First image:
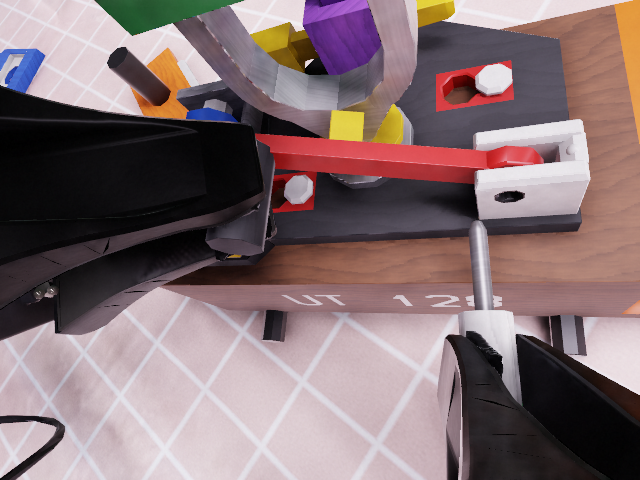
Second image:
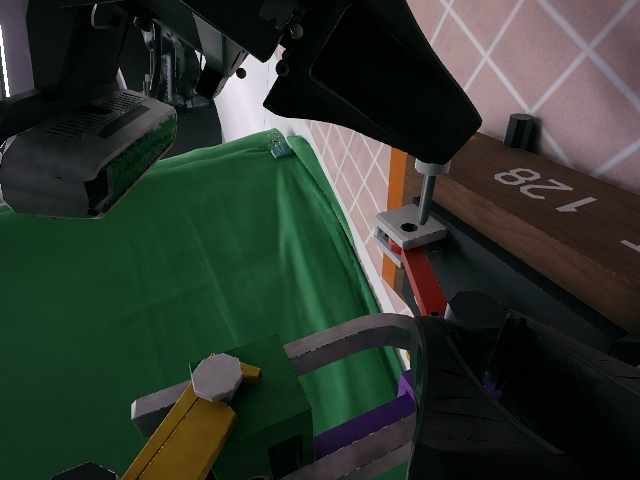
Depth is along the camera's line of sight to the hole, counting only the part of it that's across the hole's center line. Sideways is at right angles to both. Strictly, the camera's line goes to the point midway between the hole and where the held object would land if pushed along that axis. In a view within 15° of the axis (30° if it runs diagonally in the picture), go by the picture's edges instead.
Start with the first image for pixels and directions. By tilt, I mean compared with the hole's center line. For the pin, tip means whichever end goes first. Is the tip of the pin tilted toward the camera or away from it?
toward
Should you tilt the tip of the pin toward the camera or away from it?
away
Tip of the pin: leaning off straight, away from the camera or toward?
Toward
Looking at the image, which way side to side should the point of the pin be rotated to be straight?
Right
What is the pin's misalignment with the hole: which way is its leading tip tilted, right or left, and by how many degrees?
Left, 2.5 degrees
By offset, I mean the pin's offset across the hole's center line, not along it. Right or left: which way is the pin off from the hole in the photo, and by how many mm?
Left, 9 mm
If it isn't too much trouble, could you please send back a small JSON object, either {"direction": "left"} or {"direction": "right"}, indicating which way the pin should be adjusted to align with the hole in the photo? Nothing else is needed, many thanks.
{"direction": "right"}
